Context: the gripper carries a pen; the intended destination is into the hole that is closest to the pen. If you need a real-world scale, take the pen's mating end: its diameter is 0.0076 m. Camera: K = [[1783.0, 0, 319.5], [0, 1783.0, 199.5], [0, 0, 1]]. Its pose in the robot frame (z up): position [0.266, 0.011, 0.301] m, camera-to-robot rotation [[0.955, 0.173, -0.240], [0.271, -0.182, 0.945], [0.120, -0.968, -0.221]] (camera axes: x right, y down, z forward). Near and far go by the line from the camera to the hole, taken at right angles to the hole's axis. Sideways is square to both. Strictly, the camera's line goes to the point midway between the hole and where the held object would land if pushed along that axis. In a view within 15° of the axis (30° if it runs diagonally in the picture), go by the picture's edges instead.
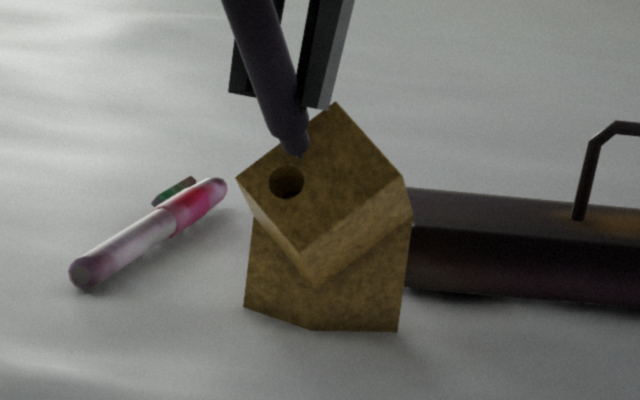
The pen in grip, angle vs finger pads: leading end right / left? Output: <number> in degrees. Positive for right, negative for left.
2
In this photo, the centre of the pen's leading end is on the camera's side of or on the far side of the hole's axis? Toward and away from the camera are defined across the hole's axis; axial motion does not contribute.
Far side
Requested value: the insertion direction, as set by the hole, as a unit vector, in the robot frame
[0.00, 0.83, -0.56]
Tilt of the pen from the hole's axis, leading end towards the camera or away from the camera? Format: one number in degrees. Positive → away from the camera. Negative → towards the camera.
-1
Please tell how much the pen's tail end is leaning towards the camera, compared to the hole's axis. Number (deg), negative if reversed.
-1
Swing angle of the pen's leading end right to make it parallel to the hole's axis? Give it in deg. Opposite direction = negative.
1
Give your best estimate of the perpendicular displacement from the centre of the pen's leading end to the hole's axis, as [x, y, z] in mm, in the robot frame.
[-3.7, -3.0, -4.4]
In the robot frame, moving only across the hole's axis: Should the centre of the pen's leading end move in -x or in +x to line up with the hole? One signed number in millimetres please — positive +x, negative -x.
-3.7
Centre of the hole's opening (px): (286, 182)
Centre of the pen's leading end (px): (300, 156)
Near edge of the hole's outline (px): (292, 197)
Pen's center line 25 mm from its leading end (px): (285, 113)
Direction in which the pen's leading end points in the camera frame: [0.14, 0.42, 0.90]
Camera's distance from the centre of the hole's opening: 48.4 cm
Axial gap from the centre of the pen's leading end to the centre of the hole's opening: 6.6 mm
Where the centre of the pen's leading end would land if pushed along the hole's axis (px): (304, 167)
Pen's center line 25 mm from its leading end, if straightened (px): (284, 116)
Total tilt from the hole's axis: 2 degrees
